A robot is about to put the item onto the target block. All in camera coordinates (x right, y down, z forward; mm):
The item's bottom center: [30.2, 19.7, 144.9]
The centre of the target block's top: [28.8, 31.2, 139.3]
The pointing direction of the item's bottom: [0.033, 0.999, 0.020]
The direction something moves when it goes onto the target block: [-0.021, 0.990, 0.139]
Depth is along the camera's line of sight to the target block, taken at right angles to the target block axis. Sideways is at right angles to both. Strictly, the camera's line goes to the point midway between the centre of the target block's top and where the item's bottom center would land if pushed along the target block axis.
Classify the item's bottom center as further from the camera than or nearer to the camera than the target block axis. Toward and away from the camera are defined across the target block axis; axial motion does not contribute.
Further
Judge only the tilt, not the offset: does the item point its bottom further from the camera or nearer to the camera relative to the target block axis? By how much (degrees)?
Nearer, 6 degrees
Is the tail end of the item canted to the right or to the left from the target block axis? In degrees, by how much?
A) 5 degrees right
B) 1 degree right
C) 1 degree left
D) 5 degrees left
D
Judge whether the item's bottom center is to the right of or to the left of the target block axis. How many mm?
0 mm
